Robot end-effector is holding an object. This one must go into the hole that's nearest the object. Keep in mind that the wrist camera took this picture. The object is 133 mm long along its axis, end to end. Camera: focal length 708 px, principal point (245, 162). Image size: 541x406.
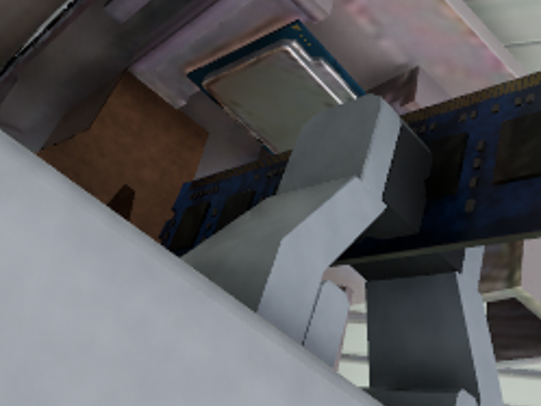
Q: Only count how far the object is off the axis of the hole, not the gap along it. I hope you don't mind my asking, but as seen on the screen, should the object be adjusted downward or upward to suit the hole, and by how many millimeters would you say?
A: Upward, 3.9 mm

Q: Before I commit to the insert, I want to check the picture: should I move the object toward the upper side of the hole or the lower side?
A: Move it toward the upper side in the picture.

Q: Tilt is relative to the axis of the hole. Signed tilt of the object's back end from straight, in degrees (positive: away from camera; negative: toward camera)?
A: -2°

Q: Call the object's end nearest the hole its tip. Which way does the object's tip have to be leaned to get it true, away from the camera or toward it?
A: Toward

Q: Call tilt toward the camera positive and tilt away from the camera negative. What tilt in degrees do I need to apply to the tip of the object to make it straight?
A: +2°

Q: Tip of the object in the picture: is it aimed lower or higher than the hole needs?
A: higher

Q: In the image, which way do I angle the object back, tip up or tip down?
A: Tip down

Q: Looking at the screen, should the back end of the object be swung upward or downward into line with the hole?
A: upward

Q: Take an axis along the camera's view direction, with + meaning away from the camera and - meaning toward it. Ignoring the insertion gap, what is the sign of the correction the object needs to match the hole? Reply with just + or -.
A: -
